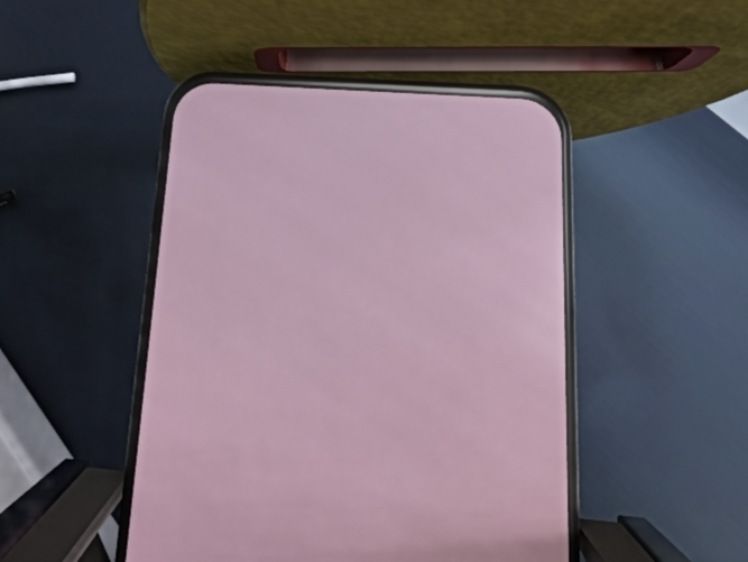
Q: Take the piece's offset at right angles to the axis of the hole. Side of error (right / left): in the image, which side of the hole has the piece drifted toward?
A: Left
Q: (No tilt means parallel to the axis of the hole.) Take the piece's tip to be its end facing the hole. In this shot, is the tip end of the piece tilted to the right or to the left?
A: It's tilted to the right.
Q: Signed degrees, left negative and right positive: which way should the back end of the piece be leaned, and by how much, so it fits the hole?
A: +5°
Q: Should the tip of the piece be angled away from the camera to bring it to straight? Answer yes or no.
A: yes
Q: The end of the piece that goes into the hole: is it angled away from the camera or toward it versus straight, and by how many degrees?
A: Toward the camera, 8°
